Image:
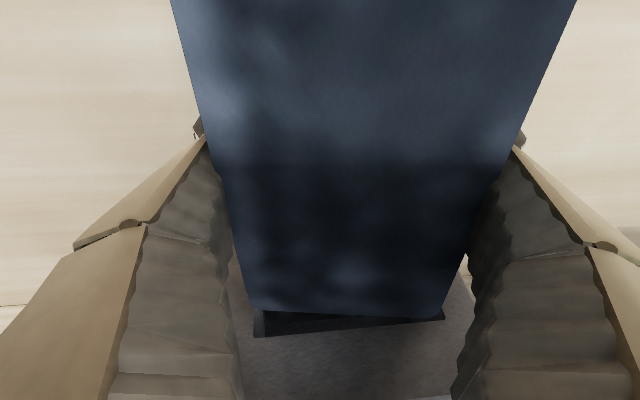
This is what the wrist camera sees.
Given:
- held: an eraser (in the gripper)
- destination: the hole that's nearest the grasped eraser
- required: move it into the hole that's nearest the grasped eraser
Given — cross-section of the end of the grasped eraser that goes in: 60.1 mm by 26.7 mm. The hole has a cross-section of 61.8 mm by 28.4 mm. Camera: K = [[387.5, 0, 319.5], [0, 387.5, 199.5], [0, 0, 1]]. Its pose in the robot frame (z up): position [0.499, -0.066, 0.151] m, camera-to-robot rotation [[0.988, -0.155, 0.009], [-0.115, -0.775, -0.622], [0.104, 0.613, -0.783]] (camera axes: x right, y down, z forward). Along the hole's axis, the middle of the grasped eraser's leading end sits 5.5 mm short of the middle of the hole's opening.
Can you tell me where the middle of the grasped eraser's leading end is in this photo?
(343, 280)
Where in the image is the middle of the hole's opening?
(344, 292)
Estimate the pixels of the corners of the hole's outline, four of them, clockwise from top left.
(255, 269), (419, 255), (446, 319), (252, 338)
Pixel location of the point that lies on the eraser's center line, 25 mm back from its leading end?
(347, 229)
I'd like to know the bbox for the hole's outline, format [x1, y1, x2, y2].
[252, 255, 446, 338]
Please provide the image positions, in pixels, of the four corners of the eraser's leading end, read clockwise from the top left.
(267, 247), (421, 253), (434, 320), (254, 312)
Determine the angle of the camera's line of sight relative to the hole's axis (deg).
39°
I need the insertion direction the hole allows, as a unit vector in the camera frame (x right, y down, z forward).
[0.01, 0.79, 0.62]
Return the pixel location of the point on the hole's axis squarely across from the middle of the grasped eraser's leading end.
(345, 282)
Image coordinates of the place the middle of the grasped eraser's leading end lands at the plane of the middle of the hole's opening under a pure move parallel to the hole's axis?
(343, 291)
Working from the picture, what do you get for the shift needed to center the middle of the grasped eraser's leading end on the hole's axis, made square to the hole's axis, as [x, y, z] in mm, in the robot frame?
[0.4, 0.0, 0.7]
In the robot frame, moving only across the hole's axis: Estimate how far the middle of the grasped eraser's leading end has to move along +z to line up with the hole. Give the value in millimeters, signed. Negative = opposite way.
0.7
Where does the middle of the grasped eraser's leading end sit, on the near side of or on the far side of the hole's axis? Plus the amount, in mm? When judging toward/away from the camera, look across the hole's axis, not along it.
Far side, 0.6 mm
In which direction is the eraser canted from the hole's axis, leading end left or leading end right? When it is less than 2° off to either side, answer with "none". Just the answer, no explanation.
none
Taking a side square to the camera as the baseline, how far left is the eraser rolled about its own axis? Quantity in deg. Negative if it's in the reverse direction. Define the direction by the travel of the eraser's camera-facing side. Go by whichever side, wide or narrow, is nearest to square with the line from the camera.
-3
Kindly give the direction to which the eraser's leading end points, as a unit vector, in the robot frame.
[-0.11, -0.99, -0.07]
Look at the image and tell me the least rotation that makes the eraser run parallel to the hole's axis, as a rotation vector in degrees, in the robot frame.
[-4, 0, 0]
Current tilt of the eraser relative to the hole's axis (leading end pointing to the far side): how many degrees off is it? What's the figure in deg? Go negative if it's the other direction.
4
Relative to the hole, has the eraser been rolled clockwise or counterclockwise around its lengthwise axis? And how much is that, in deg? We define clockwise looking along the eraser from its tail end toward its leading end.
Clockwise, 9°
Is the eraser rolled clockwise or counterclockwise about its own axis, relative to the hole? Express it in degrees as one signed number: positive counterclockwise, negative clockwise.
-9
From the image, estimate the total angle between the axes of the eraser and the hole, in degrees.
4°
